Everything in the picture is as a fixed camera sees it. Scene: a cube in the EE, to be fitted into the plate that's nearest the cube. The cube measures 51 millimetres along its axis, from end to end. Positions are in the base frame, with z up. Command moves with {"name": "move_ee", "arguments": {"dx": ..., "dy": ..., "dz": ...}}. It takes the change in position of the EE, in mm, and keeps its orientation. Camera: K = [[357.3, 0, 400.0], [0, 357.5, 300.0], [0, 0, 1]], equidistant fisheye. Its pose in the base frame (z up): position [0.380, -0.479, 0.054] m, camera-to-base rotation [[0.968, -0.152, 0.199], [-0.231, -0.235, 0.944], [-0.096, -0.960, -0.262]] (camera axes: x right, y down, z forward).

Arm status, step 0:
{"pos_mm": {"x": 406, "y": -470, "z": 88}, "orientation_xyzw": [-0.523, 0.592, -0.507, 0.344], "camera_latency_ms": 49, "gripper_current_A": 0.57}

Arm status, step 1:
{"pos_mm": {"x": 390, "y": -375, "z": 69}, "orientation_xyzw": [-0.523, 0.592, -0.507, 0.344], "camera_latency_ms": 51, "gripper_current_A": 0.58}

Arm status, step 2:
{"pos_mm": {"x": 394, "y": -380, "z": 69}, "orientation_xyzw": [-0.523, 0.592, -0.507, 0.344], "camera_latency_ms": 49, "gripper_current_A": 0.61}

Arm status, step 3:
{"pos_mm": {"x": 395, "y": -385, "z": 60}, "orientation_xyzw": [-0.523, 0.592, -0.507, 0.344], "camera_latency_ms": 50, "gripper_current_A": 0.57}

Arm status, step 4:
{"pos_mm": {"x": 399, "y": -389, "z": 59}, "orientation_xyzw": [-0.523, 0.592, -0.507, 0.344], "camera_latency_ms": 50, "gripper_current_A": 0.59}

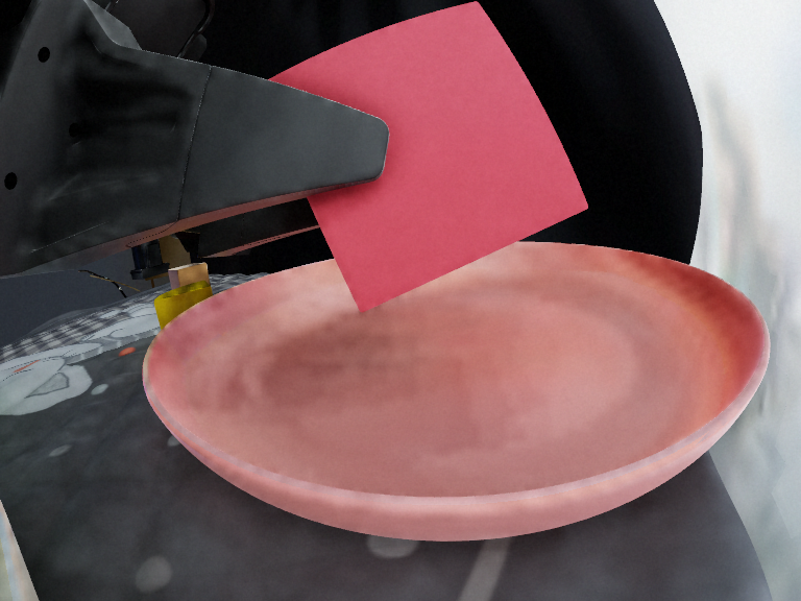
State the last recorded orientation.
[-0.523, 0.592, -0.507, 0.344]
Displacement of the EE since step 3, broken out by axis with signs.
{"x": 4, "y": -4, "z": -1}
